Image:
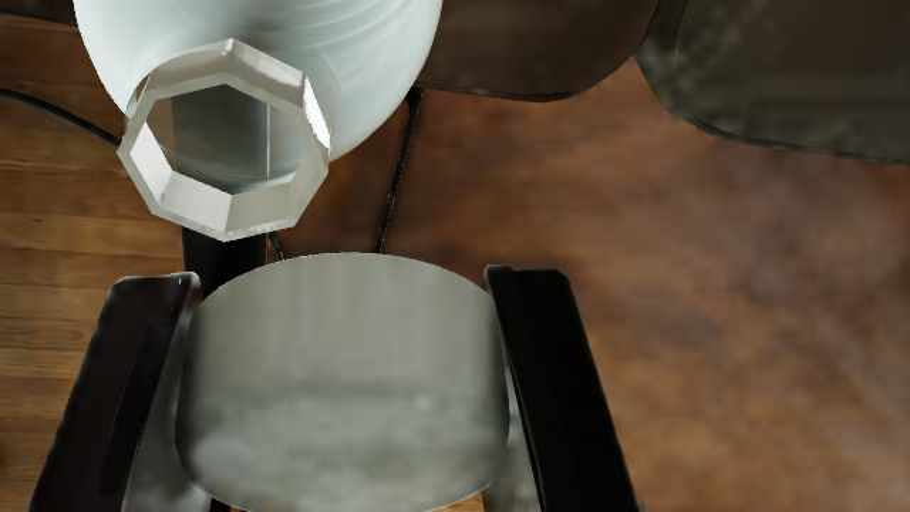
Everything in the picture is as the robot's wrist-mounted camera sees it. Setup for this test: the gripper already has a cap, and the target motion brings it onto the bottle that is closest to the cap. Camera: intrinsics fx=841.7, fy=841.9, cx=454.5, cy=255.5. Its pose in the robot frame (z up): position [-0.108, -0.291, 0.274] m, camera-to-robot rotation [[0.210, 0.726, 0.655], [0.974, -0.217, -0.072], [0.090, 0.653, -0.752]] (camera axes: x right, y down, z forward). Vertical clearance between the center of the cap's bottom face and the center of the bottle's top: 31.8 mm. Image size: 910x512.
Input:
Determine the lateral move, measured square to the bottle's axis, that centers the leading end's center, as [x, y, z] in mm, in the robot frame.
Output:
[-2.8, -15.1, 0.0]
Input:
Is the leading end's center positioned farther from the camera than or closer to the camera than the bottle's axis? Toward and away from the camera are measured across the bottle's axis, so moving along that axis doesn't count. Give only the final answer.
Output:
closer
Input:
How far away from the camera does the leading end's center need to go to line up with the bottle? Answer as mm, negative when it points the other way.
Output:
4
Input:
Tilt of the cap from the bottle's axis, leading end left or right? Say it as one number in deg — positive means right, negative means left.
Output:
-2
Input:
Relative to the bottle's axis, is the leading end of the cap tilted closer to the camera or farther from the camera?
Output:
closer
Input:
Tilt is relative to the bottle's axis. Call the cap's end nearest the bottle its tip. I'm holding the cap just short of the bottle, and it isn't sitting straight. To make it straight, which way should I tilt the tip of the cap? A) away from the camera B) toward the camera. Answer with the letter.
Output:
A
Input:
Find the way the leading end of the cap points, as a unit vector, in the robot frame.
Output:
[-0.20, 0.06, -0.98]
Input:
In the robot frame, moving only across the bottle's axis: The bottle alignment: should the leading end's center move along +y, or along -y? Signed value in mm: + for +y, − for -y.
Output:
-15
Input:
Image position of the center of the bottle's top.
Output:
[224, 163]
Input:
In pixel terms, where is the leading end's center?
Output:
[351, 346]
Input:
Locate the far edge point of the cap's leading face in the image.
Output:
[333, 417]
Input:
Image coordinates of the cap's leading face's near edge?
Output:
[376, 250]
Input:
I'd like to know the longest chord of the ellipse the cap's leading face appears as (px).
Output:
322 px
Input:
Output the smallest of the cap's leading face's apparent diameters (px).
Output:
167 px
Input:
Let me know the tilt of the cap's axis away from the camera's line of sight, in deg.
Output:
59°
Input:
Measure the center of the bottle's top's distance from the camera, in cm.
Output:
10.6 cm
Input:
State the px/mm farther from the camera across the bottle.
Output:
6.8
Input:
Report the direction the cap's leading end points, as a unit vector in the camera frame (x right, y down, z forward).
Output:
[-0.07, -0.80, 0.60]
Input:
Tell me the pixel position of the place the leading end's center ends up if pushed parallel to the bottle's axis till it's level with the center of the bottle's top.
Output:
[352, 154]
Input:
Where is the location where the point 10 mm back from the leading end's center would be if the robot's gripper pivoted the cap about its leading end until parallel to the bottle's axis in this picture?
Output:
[351, 433]
